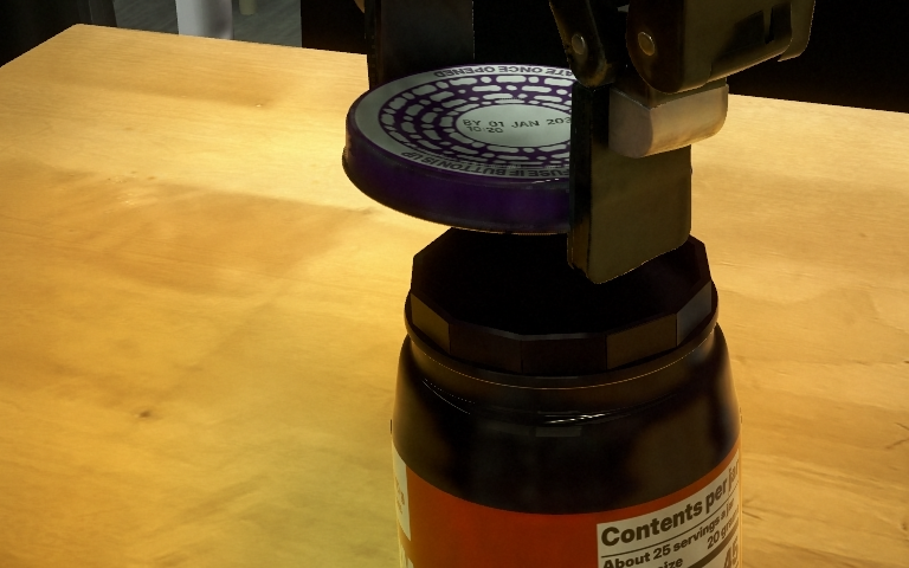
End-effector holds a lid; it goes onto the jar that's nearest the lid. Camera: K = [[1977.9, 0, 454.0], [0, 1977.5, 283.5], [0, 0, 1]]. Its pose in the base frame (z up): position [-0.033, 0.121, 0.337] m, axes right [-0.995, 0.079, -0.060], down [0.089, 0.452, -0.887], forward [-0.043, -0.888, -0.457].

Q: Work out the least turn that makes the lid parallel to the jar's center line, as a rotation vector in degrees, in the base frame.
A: [-2, 5, 0]
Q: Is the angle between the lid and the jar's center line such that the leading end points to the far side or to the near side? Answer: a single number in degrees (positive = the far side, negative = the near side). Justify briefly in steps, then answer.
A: If it were straight, the lid would be seen about 66° from end-on
It's seen about 68° from end-on
Its upper end leans 68 - 66 = 2° to the far side, so its leading end points to the near side
=> -2
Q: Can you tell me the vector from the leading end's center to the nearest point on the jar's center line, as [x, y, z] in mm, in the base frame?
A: [-7.2, 2.0, 0.0]
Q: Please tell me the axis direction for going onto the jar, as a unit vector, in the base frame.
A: [0.00, 0.00, -1.00]
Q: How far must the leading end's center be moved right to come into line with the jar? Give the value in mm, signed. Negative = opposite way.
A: +7.3
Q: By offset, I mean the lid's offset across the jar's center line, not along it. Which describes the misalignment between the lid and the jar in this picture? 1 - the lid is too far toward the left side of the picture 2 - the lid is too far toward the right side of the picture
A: 1
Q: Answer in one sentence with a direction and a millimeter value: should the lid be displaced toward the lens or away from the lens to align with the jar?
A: It should be displaced 1.3 mm toward the lens.
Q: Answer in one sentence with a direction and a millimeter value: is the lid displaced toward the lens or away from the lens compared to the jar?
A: It is displaced 1.3 mm away from the lens.
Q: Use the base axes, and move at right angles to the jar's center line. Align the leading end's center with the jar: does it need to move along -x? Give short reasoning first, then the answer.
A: Move right ≈ 7.3 mm, along [-1.00, 0.10, 0.00]
Move to the far side ≈ -1.3 mm, along [-0.10, -1.00, 0.00]
x: 7.3 × -1.0 + -1.3 × -0.1 = -7.2 mm
=> yes
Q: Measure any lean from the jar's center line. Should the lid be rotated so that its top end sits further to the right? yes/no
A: no
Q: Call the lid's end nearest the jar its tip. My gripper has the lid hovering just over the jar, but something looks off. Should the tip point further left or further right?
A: Further right.
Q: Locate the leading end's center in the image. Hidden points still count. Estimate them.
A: [516, 165]
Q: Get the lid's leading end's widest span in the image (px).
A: 350
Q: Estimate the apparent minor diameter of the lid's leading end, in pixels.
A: 130
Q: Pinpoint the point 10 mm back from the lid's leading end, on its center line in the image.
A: [519, 116]
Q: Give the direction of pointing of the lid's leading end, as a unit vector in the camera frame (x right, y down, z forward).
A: [-0.03, 0.90, 0.43]
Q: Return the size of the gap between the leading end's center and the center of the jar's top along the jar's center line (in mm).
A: 21.6
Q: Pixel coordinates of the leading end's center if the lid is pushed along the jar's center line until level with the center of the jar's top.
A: [521, 265]
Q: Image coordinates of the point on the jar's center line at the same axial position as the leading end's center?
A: [555, 165]
